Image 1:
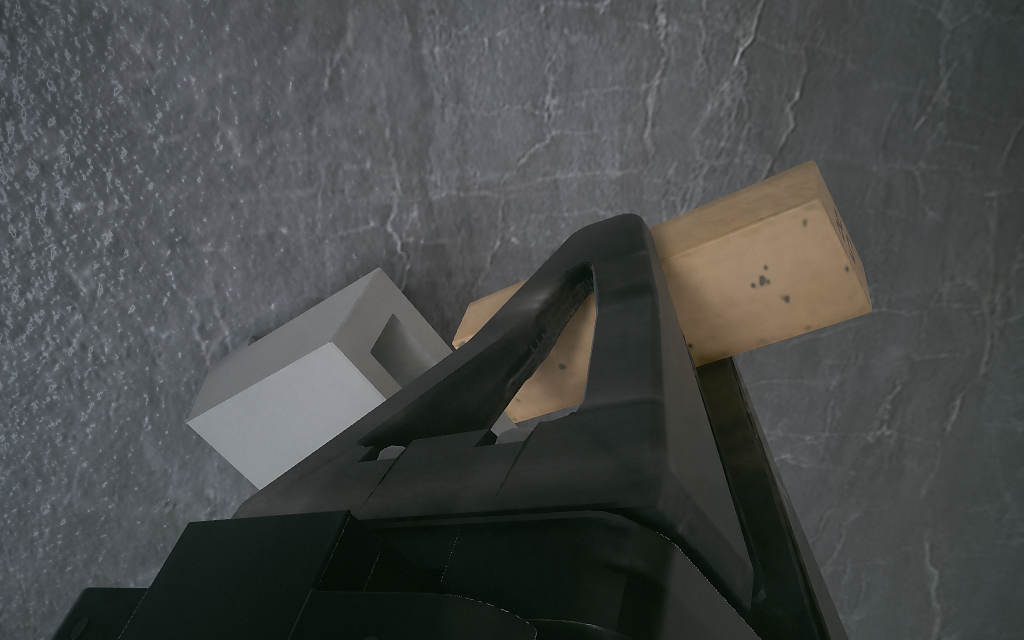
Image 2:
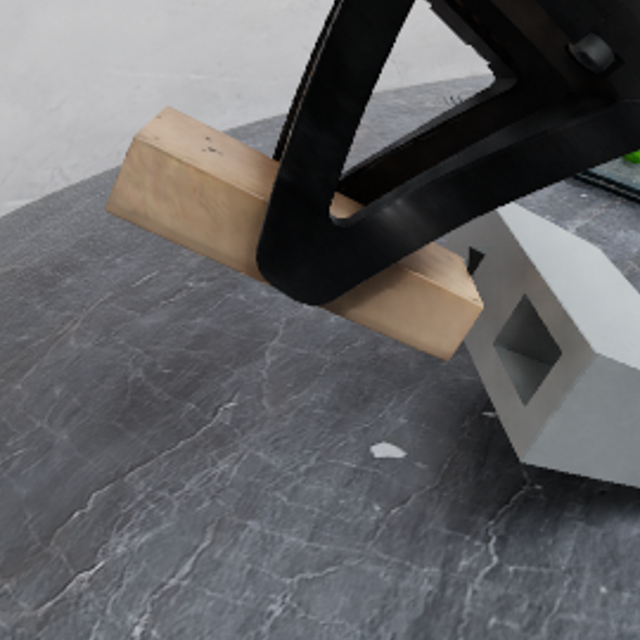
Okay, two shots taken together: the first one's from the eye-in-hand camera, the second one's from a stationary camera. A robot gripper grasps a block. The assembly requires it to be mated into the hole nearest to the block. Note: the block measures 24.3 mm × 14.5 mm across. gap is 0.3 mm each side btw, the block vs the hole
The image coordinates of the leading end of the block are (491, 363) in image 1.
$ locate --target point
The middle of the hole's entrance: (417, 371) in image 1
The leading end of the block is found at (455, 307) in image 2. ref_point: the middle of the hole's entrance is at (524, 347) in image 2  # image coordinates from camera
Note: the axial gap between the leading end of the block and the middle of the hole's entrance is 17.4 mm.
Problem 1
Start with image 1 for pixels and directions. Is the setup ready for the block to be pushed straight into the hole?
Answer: Not yet. Tilt the block's back end 4.5° toward the top of the picture, pivoting on its leading end. Shift the block 5.5 mm toward the top of the picture and 1.9 mm to the near side. Then slide it straight in.

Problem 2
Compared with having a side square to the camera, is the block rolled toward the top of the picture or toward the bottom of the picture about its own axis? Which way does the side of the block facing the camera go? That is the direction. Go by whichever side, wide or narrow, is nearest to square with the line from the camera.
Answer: down

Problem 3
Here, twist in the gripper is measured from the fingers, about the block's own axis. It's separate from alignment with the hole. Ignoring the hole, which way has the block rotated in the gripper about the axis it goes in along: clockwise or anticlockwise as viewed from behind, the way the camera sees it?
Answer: clockwise

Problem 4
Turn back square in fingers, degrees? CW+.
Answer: -7.8°
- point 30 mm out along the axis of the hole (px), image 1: (522, 319)
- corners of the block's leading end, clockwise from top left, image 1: (468, 302), (527, 380), (513, 424), (449, 344)
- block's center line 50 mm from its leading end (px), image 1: (705, 285)
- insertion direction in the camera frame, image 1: [-0.79, 0.39, 0.48]
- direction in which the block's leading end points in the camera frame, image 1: [-0.81, 0.32, 0.49]
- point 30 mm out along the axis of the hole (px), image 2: (408, 304)
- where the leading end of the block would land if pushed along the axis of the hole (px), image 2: (518, 331)
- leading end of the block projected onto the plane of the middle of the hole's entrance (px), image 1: (432, 391)

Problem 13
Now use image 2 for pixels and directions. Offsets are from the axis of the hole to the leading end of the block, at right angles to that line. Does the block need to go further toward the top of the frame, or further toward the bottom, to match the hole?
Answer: Further toward the bottom

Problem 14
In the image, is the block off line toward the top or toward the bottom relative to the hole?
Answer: Toward the top
